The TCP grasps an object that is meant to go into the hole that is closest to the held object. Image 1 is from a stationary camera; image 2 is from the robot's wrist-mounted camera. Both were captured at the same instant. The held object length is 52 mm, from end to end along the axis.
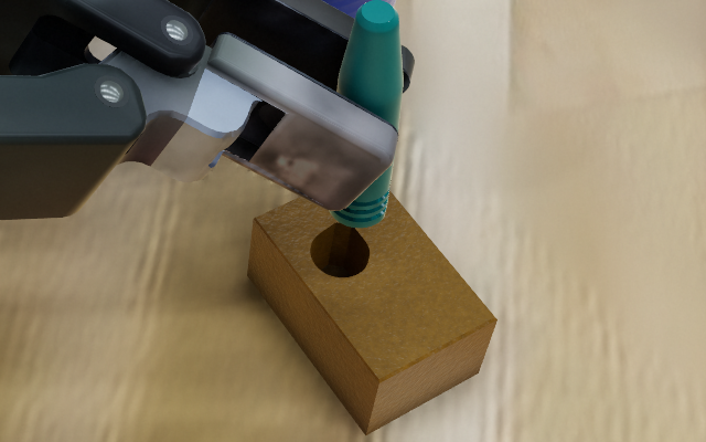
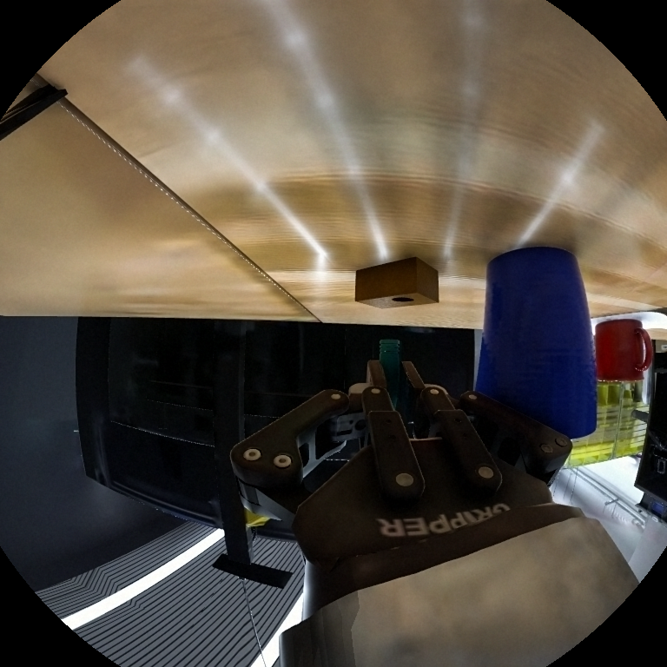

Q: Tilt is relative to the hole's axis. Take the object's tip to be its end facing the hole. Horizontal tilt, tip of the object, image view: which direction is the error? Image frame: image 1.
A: Right
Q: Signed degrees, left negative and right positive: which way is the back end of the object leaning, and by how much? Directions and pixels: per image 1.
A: -3°
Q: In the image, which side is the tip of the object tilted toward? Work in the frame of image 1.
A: Right
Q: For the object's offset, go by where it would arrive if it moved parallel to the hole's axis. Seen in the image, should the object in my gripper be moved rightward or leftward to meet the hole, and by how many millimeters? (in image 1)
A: Leftward, 1.7 mm
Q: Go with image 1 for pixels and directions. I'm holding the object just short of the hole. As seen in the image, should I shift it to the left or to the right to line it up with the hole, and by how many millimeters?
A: To the left, 1.7 mm
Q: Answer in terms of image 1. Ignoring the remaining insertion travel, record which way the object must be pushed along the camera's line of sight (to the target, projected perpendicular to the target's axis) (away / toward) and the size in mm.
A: Away, 7.2 mm
